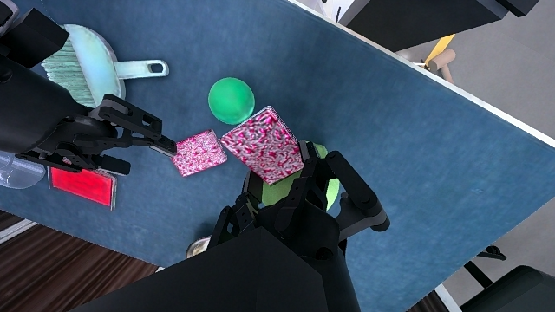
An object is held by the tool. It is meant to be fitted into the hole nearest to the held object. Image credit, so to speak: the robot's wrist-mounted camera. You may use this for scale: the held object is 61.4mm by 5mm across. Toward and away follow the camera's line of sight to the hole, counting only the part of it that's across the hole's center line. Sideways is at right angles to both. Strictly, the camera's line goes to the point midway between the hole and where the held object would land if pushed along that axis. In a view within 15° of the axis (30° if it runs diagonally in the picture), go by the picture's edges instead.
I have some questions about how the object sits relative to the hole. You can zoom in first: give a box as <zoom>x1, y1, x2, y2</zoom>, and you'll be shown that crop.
<zoom>220, 100, 360, 240</zoom>
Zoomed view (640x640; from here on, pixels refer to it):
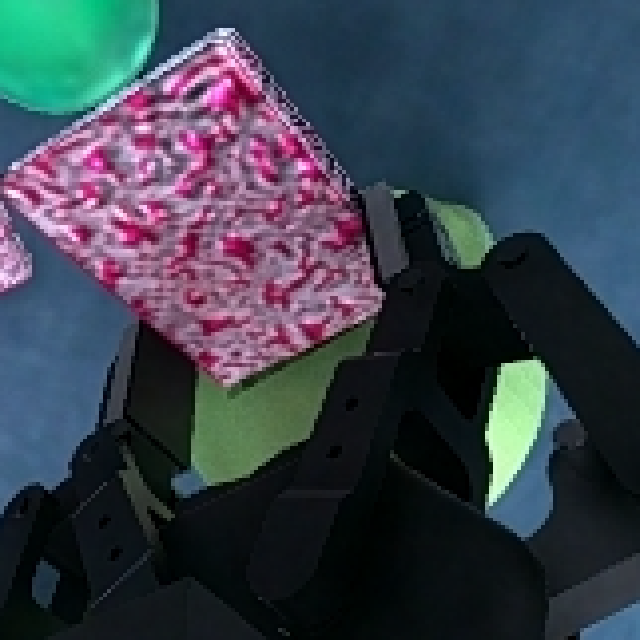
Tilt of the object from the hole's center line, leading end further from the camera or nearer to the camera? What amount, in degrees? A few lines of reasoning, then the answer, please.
Leading end at (323, 336)
50 mm back along its center line: (214, 223)
If it were straight, that would be at (212, 237)
The difference has a component of 8.4 px further from the camera
At about 2.72 px/mm, that's 8.4 / 2.72 = 3.1 mm
Its back end leans asin(3.1 / 50) = 4° that way, so its leading end points nearer to the camera
=> Nearer, 4°
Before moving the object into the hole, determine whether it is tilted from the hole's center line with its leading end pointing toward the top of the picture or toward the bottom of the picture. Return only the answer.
Down
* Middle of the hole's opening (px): (320, 337)
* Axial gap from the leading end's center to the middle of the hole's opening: 2.5 mm
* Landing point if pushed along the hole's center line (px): (328, 340)
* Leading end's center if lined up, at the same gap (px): (315, 332)
